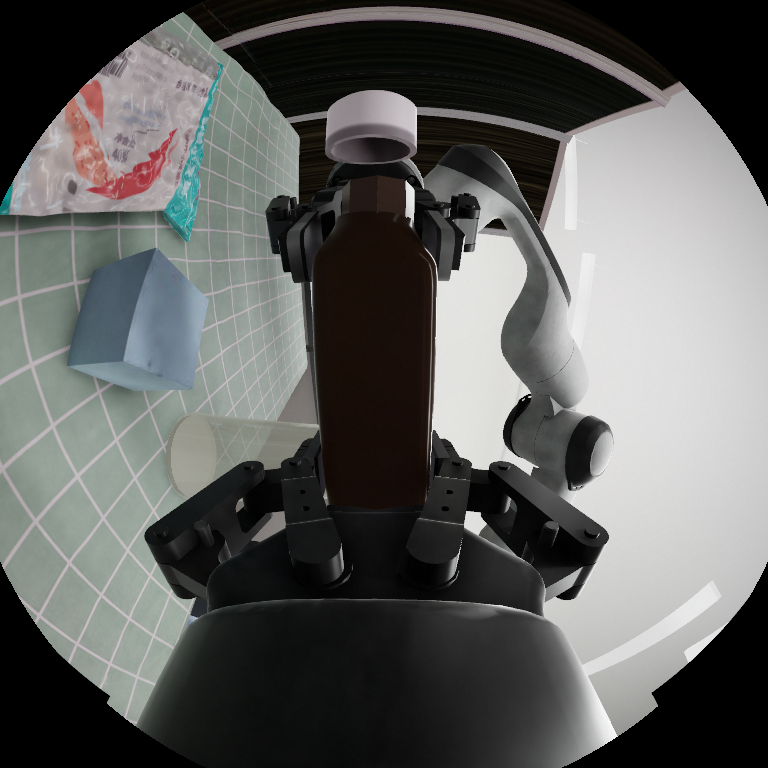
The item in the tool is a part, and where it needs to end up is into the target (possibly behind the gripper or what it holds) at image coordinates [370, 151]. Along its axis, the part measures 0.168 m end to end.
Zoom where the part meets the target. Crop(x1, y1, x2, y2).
crop(210, 120, 560, 470)
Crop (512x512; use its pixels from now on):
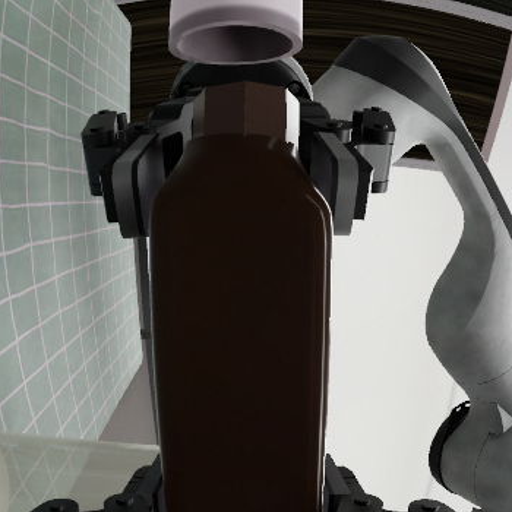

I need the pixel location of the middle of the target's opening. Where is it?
[235, 45]

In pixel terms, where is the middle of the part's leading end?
[246, 100]

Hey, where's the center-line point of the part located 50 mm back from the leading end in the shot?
[244, 264]

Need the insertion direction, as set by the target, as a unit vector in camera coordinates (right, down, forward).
[0.00, -0.90, -0.43]

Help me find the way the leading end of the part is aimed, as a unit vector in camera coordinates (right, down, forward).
[0.01, -0.95, -0.30]

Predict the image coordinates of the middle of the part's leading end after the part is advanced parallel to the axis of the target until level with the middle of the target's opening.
[246, 53]

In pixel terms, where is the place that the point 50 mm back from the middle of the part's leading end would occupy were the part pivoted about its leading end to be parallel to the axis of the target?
[247, 262]

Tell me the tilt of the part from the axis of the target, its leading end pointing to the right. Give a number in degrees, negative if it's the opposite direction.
1

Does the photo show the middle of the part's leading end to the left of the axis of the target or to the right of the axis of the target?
Right

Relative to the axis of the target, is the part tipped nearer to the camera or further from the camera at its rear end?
Nearer

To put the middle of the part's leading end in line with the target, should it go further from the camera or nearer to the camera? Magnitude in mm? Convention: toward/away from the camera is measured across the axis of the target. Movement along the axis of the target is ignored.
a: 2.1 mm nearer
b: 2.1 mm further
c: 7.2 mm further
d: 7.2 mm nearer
d

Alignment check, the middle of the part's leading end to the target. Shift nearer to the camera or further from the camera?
Nearer
